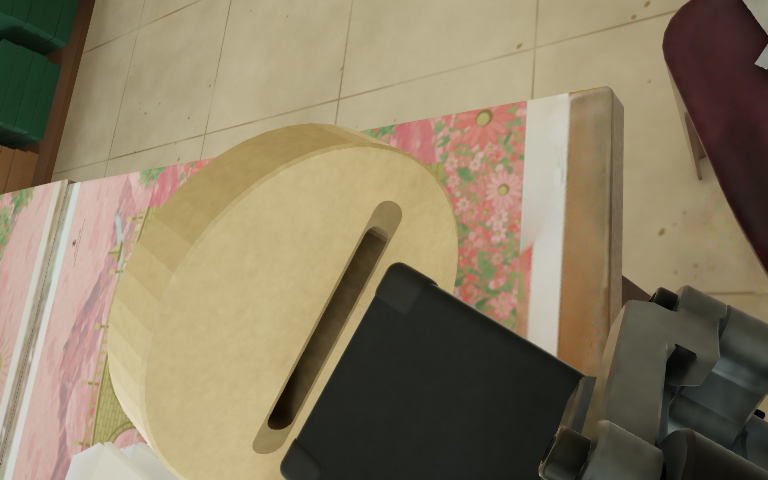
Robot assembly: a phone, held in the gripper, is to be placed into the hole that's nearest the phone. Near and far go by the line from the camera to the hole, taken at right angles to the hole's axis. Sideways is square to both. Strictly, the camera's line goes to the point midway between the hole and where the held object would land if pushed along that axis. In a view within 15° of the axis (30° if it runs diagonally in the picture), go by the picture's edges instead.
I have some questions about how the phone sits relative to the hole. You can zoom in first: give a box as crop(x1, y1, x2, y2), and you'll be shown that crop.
crop(90, 50, 520, 480)
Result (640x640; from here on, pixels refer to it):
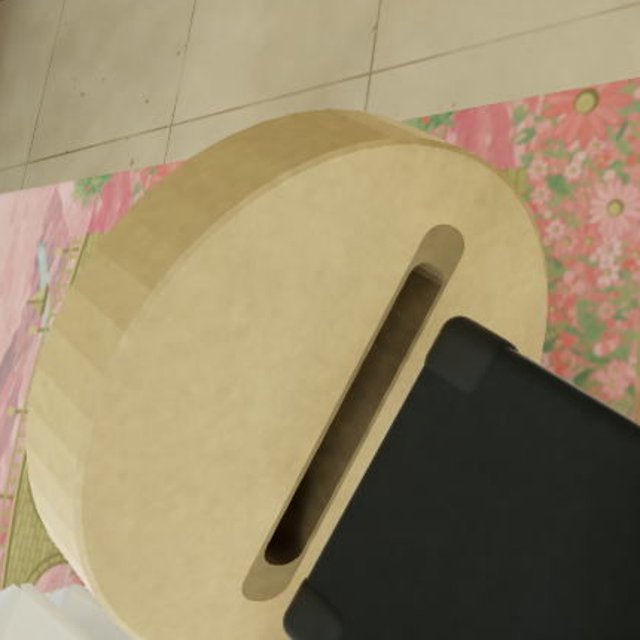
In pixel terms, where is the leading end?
(369, 469)
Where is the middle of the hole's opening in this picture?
(354, 415)
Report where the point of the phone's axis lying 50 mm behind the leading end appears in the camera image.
(534, 603)
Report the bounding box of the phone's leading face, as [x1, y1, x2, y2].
[273, 311, 463, 622]
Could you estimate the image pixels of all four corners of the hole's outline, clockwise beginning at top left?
(418, 256), (449, 271), (294, 566), (257, 564)
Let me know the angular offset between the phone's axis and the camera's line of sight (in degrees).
53.5°
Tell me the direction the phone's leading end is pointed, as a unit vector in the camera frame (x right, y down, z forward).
[-0.67, -0.38, 0.64]
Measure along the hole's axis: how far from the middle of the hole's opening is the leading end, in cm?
2.0 cm
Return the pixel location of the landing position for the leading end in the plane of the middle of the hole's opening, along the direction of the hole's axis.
(317, 427)
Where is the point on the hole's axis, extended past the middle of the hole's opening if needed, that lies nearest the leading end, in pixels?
(407, 456)
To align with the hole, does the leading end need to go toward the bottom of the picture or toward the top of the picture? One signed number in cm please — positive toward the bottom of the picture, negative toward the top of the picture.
-0.8
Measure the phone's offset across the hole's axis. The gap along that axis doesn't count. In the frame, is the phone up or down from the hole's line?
It's down from the line in the frame.
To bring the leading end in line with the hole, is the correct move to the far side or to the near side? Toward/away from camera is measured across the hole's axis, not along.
Far side
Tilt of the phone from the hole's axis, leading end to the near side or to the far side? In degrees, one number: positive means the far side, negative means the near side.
-0.4
